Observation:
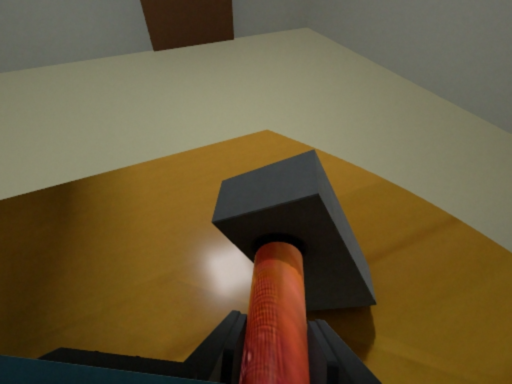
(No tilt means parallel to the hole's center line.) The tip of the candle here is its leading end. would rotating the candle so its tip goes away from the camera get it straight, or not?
no

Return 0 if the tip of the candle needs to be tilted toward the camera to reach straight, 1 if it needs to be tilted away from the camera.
0

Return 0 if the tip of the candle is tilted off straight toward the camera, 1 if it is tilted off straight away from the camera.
1

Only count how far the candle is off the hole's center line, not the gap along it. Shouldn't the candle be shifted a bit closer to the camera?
Yes
